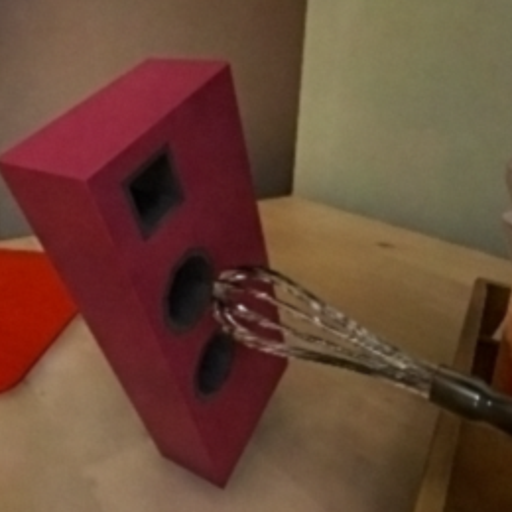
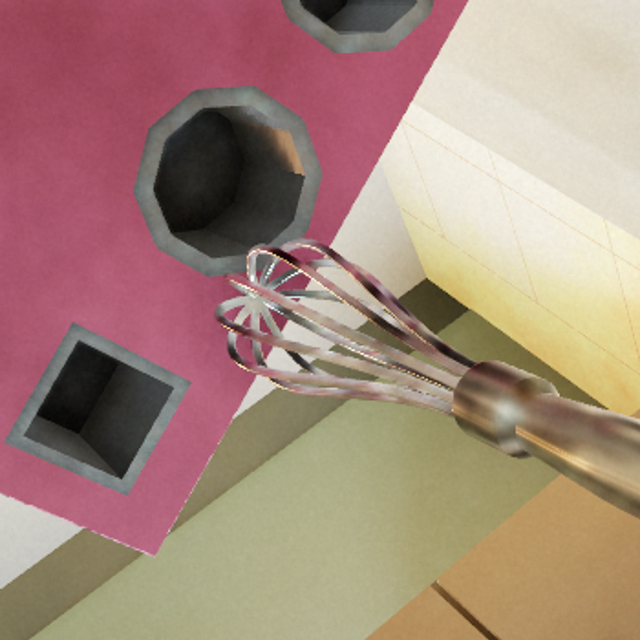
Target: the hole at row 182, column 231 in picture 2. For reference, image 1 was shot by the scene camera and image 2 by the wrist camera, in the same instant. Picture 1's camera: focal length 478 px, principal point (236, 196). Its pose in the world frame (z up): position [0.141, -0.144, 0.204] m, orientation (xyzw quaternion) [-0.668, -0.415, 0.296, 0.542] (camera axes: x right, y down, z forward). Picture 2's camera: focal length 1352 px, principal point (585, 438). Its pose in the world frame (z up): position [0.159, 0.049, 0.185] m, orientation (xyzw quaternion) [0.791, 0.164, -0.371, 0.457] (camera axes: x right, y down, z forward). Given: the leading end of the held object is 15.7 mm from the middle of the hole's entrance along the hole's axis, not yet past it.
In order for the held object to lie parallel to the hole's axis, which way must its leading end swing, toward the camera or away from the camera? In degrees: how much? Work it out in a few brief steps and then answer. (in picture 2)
If it were straight, the held object would be seen about 22° from end-on
It's seen about 27° from end-on
Its tail end leans 27 - 22 = 5° away from the camera, so its leading end points toward the camera
Final answer: 5 deg away
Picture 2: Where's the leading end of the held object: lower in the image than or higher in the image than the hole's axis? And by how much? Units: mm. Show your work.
Leading end at (256, 296), hole at (231, 182)
Gap along the axis ≈ 15.7 mm
Pushed straight in, it lands at (218, 277)
Its miss has a component of 93.0 px down in the image
Scale that way ≈ 7.02 px/mm
Offset = 93.0 / 7.02 = 13.2 mm
Final answer: 13.2 mm lower
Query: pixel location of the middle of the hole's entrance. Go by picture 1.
(190, 290)
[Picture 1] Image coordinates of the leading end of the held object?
(216, 288)
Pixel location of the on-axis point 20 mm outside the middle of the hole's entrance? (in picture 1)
(248, 309)
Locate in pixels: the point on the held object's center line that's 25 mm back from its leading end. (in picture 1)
(301, 324)
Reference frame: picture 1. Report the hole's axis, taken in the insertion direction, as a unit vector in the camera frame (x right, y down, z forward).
[-0.85, -0.17, 0.49]
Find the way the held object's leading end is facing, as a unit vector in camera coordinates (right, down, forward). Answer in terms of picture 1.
[-0.81, -0.24, 0.53]
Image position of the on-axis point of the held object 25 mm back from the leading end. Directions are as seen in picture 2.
(345, 336)
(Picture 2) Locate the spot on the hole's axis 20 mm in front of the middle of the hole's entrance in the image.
(282, 198)
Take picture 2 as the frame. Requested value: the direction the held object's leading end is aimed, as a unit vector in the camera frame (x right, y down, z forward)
[-0.61, -0.27, 0.75]
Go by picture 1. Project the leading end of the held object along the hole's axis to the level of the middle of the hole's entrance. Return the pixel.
(169, 273)
